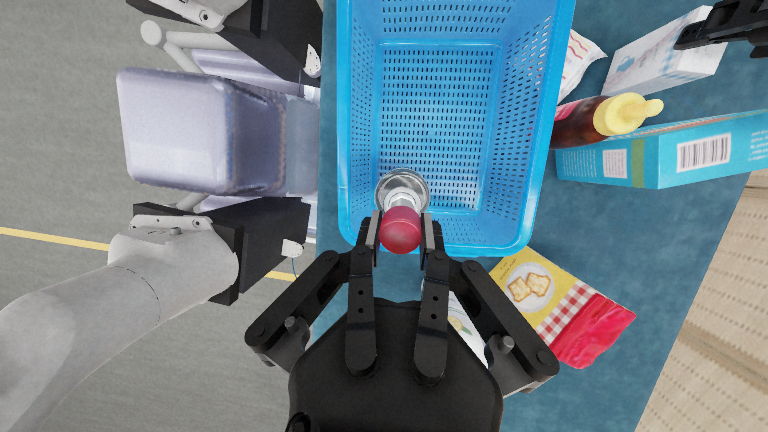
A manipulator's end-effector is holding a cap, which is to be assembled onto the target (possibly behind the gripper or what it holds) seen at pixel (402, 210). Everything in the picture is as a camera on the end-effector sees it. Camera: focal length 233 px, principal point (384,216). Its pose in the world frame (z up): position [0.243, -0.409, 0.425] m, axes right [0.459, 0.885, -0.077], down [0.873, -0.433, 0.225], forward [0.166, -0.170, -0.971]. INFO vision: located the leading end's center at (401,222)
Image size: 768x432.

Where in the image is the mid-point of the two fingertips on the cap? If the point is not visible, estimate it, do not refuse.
(400,226)
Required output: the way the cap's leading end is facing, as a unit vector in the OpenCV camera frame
[0.10, -0.47, 0.88]
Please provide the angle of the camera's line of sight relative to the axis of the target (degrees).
12
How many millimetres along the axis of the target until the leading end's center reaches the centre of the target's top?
Hard to tell when looking along the axis: about 0 to 18 mm. A look from the side would settle it.
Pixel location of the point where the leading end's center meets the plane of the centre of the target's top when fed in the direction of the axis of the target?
(401,219)
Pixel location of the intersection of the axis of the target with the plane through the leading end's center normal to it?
(402,213)
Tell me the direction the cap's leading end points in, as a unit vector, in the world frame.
[-0.22, 0.15, -0.97]
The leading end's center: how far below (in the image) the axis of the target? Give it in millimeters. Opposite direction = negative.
7.5
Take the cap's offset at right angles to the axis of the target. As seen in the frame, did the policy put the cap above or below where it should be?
Below
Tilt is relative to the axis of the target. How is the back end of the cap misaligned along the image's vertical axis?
Tilted down
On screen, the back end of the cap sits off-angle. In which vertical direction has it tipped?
Down
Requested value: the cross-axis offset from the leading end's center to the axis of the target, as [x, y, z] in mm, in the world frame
[-6.4, 4.0, 0.0]
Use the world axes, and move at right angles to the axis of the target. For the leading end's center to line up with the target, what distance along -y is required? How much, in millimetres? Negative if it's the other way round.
-4.0
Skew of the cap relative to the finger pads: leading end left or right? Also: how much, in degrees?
1° right
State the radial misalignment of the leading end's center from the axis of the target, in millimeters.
7.5
